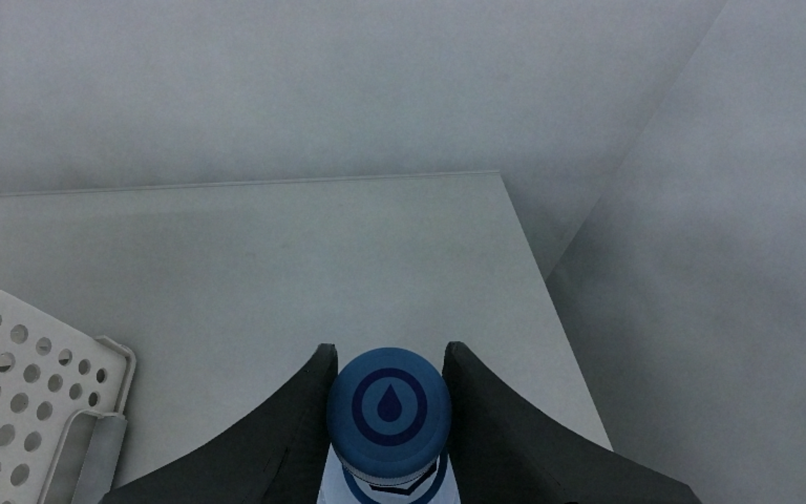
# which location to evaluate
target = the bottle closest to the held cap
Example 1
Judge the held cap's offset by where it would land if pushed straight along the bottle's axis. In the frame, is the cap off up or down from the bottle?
up
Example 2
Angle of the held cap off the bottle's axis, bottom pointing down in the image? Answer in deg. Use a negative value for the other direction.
1
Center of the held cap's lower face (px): [388, 419]
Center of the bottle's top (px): [396, 443]
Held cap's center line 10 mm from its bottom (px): [389, 408]
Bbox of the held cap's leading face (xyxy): [329, 362, 446, 487]
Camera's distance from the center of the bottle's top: 12.1 cm
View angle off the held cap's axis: 14°
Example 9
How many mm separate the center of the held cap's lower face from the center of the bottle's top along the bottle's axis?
Unclear when looking along the axis: probably 2 to 15 mm. A look from the side would help.
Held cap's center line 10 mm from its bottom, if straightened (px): [389, 409]
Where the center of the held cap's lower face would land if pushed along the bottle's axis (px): [387, 428]
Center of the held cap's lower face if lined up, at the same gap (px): [397, 435]
